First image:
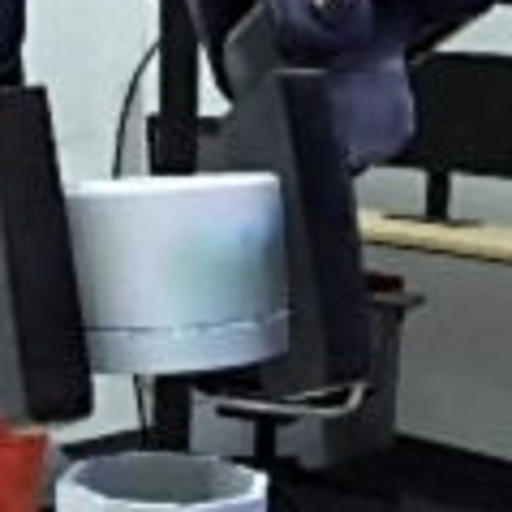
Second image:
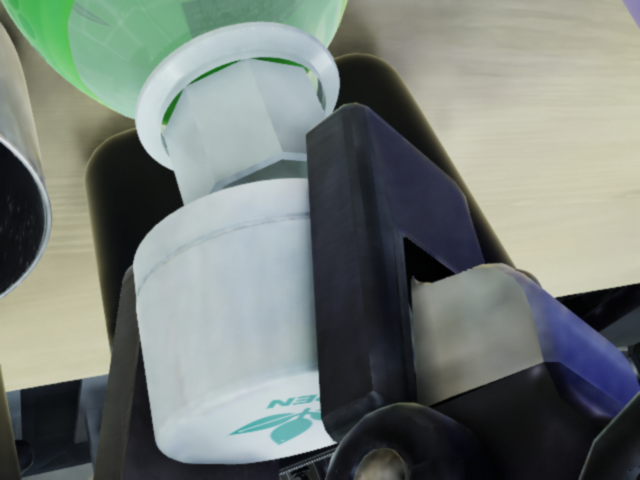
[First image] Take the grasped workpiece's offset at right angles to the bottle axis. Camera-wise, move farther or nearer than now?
Nearer
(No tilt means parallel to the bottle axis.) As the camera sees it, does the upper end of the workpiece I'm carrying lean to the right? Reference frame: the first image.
No
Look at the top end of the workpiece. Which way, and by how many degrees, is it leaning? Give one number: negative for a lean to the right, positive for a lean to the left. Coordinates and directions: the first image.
+5°
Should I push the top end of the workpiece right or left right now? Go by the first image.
Right
